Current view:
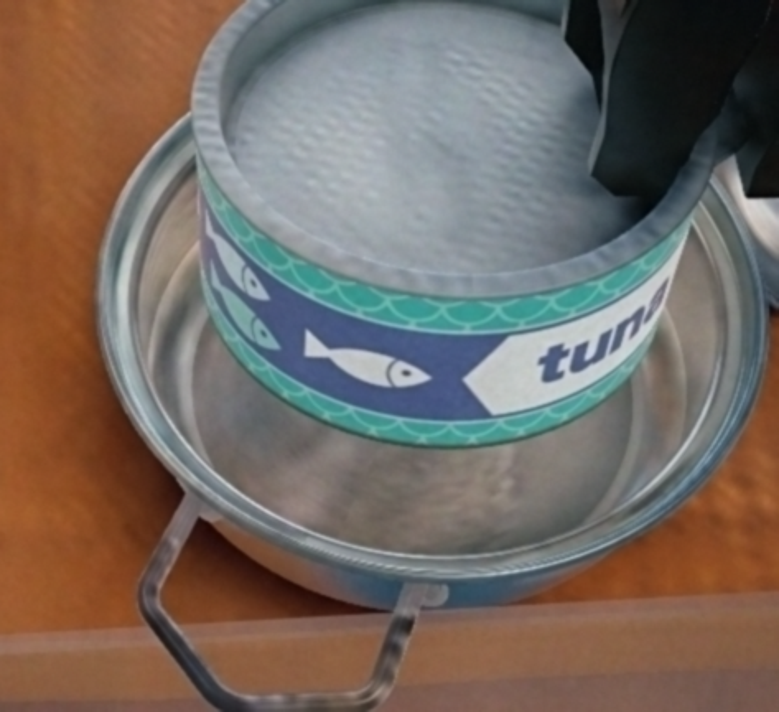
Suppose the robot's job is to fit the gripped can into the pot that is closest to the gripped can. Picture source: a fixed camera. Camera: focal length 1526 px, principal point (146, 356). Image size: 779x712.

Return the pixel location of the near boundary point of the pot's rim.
(379, 563)
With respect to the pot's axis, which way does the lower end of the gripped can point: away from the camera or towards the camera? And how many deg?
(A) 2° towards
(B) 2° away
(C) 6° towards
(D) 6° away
C
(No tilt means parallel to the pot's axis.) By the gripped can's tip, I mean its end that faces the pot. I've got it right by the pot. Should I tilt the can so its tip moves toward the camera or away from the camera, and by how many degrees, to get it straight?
Tip away from the camera, 6°
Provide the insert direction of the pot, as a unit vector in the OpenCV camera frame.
[0.06, 0.55, 0.84]
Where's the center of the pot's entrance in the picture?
(424, 277)
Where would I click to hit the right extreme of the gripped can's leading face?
(662, 299)
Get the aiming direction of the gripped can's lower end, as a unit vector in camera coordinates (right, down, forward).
[0.05, 0.62, 0.78]
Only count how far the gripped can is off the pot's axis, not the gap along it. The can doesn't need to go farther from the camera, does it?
Yes, it does.
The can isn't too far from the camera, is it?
No, it isn't.
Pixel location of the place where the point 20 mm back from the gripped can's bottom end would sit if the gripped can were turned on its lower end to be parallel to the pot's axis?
(441, 178)
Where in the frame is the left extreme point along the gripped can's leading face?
(204, 238)
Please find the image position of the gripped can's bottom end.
(427, 268)
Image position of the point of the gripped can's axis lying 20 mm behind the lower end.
(441, 167)
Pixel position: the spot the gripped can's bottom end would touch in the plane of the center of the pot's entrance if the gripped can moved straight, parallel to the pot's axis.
(418, 321)
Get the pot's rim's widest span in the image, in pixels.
654
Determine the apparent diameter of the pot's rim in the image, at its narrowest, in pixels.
514
